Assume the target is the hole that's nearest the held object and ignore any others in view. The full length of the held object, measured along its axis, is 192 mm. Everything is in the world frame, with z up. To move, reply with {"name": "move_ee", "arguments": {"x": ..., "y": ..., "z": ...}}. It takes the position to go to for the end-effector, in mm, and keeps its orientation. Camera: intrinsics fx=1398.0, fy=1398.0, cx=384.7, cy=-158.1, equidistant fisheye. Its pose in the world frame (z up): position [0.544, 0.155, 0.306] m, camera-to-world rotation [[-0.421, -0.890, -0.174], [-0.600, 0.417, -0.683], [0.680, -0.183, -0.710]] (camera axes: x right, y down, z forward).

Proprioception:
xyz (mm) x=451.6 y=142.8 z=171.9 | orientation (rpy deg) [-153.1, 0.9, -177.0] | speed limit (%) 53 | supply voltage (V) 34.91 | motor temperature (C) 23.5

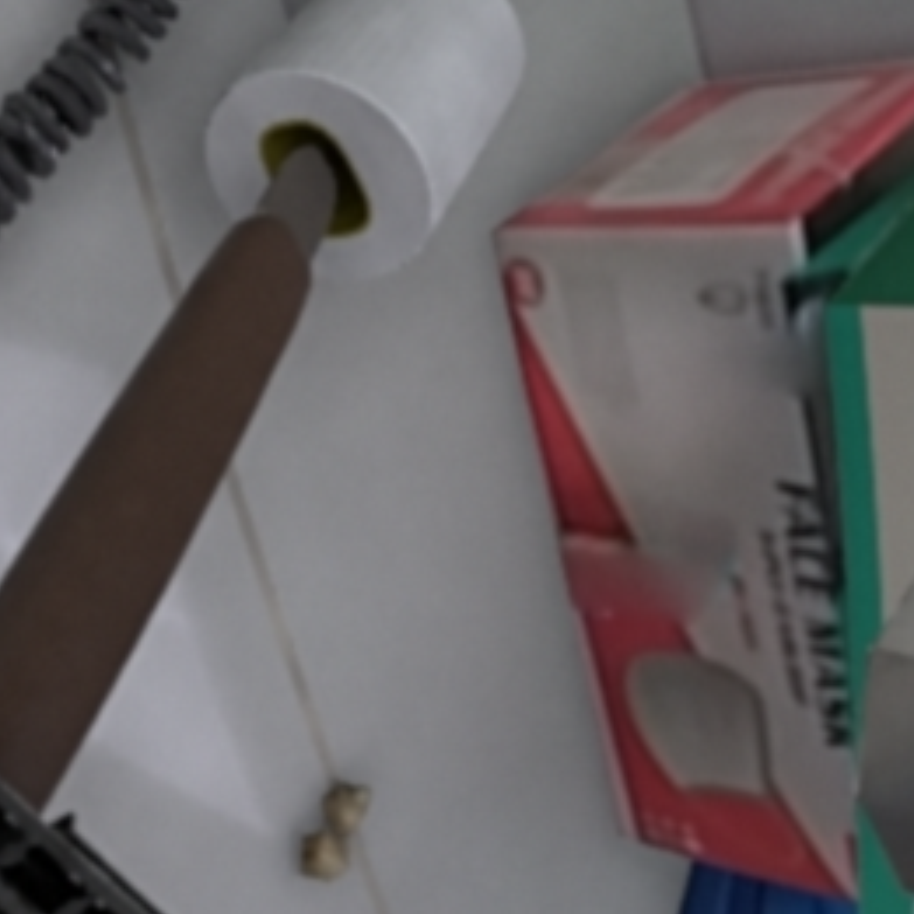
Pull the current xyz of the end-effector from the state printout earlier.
x=451.6 y=142.8 z=171.9
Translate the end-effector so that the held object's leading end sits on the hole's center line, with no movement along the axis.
{"name": "move_ee", "arguments": {"x": 447.8, "y": 144.3, "z": 167.1}}
